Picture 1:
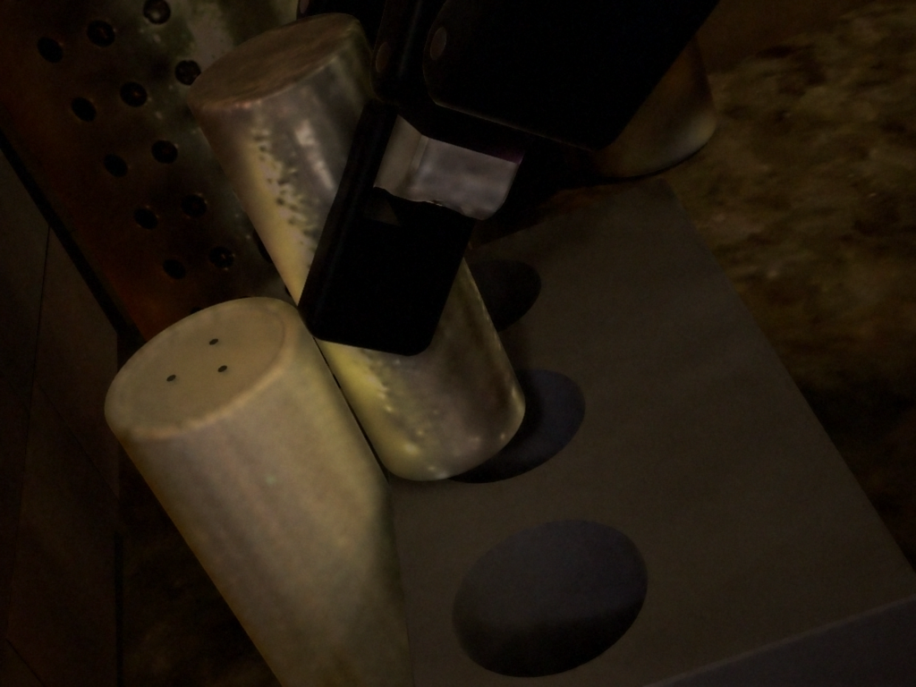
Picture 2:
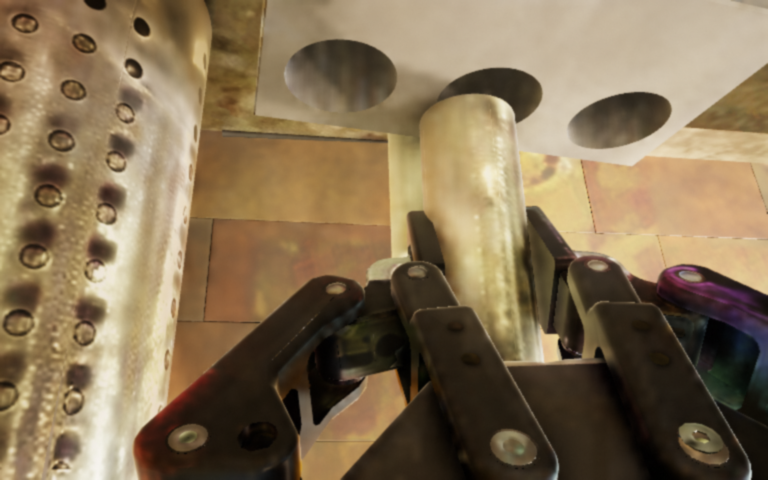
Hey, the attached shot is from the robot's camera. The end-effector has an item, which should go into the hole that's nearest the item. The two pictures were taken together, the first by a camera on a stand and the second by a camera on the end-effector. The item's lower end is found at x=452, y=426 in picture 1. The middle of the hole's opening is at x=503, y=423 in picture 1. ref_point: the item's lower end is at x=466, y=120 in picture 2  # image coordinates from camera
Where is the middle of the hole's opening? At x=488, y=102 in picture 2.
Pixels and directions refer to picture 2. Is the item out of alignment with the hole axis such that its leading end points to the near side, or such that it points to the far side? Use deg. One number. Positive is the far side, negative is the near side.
-1
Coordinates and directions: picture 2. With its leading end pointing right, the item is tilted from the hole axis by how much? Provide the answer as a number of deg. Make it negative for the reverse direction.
0
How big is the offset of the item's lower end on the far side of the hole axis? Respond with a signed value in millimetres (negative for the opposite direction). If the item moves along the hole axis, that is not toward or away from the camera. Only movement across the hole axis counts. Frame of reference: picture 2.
6.9
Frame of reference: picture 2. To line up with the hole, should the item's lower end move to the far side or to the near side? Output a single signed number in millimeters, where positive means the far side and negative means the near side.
-6.9
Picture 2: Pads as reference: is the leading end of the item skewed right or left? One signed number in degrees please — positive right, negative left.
1
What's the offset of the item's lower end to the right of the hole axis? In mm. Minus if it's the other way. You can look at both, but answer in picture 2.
-7.4
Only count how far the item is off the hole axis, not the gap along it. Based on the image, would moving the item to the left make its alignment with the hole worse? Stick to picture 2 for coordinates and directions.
Yes
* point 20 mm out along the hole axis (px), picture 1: x=468, y=340
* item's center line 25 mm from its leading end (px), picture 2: x=472, y=191
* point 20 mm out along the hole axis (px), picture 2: x=495, y=159
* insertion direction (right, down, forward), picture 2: [-0.02, -0.92, 0.39]
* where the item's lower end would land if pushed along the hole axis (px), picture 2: x=466, y=118
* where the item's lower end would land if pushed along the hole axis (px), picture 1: x=453, y=430
